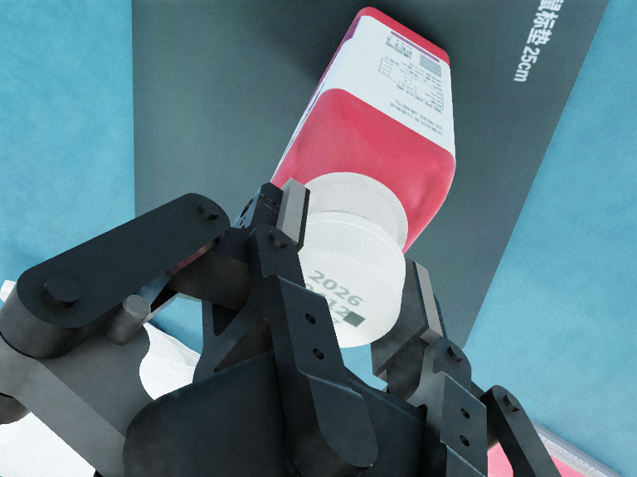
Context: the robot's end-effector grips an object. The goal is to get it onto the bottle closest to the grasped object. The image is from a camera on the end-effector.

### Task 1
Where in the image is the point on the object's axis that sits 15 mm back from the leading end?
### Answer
(330, 299)

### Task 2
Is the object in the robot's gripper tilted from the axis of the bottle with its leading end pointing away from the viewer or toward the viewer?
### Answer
Toward

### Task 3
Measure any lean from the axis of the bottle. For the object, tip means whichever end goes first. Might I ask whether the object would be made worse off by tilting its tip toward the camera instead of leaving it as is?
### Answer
Yes

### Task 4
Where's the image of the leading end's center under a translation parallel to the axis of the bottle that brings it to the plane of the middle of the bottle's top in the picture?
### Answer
(340, 257)

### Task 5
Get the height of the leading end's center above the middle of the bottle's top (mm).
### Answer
4 mm

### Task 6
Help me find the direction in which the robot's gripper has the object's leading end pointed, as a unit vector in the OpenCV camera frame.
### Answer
[0.18, -0.64, 0.75]

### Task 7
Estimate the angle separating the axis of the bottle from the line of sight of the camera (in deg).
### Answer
36°

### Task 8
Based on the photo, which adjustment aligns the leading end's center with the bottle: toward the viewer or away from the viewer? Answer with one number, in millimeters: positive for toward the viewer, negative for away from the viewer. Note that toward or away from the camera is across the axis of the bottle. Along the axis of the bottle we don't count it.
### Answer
0

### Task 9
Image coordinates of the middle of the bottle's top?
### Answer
(339, 256)

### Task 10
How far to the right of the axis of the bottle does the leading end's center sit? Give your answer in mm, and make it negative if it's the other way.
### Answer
0
